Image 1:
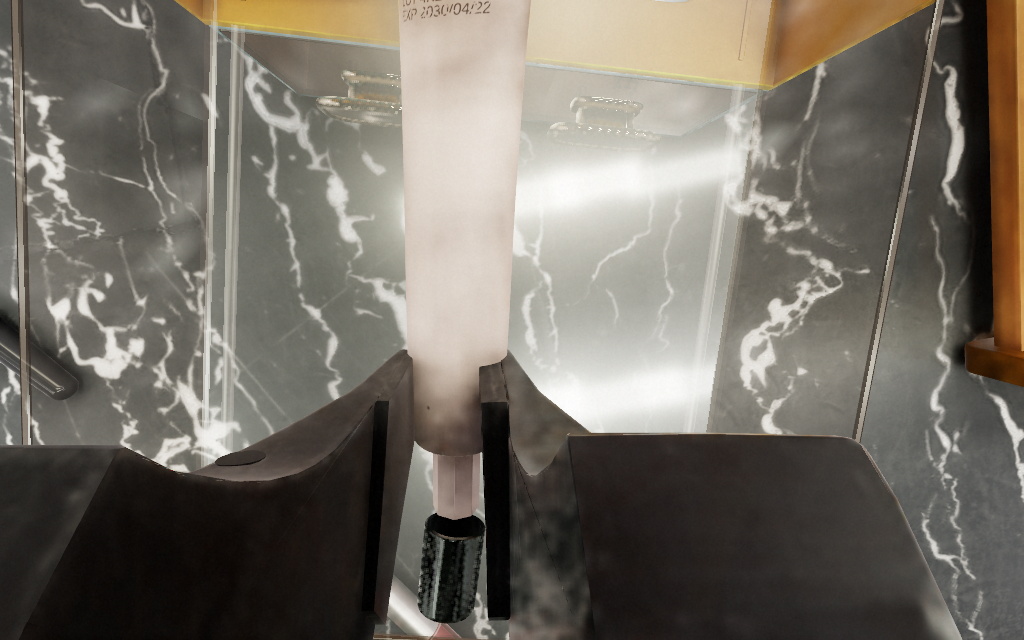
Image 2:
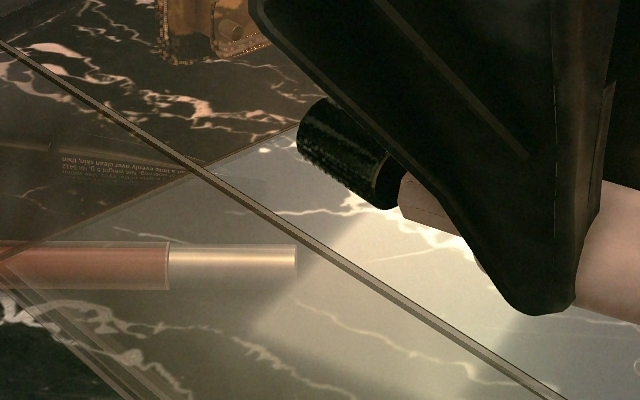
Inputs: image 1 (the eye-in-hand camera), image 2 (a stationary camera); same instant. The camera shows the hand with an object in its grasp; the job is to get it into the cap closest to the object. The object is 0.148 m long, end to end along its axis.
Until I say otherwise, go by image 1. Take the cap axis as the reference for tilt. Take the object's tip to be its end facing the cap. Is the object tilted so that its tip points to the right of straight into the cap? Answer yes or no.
yes
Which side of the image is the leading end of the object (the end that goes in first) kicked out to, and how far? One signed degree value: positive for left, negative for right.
-5°
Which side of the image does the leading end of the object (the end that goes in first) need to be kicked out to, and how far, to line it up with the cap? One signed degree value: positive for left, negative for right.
5°
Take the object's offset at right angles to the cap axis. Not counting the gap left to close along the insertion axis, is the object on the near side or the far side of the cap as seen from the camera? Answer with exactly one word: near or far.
far
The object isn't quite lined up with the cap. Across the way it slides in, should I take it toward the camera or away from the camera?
toward
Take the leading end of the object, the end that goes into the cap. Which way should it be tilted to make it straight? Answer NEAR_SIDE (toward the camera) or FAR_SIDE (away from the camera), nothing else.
NEAR_SIDE
